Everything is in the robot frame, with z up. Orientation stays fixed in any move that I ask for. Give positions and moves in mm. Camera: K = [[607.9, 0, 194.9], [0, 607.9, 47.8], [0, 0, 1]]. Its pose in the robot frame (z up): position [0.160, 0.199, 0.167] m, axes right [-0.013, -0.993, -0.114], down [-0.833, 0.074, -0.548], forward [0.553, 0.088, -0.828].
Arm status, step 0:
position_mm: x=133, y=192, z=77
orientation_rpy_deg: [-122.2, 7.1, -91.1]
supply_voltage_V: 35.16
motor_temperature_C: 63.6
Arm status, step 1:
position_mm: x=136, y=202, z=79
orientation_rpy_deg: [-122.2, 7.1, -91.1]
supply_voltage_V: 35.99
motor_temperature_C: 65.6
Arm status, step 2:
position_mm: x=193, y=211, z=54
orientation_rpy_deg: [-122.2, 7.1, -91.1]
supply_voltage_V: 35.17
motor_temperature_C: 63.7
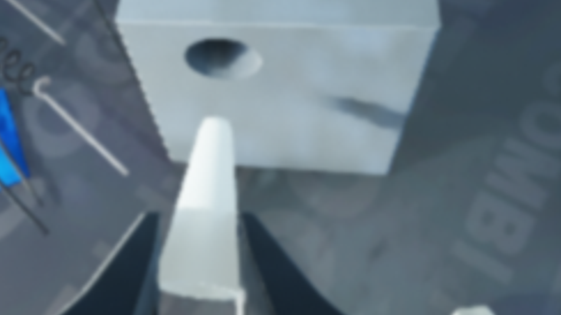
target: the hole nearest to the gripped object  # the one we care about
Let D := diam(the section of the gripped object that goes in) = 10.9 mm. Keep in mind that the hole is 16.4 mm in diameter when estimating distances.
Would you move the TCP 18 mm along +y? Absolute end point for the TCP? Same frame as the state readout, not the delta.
x=193, y=229, z=54
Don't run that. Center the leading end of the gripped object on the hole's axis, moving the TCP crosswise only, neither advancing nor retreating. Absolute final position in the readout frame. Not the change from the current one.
x=193, y=211, z=57
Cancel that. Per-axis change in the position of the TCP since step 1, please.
x=57, y=9, z=-25
